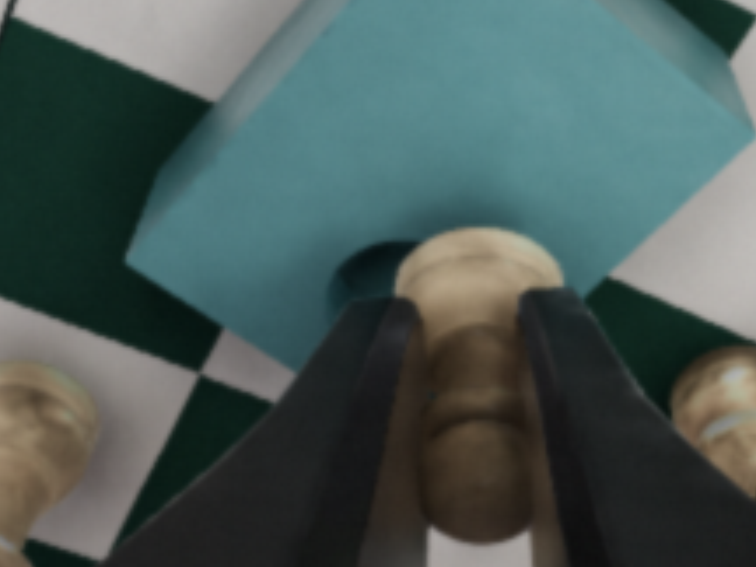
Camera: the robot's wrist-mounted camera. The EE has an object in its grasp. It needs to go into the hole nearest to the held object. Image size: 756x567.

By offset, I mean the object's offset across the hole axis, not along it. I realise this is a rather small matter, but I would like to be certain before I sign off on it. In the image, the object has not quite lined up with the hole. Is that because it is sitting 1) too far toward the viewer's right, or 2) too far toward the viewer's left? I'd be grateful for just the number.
1
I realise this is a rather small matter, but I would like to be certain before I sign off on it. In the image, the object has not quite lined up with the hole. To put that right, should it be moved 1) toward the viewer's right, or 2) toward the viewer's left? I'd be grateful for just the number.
2
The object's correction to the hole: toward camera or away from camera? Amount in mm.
Away from camera, 10 mm.
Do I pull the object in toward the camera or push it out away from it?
Push it out away from the camera, 10 mm.
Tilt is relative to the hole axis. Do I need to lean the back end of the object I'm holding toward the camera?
Yes.
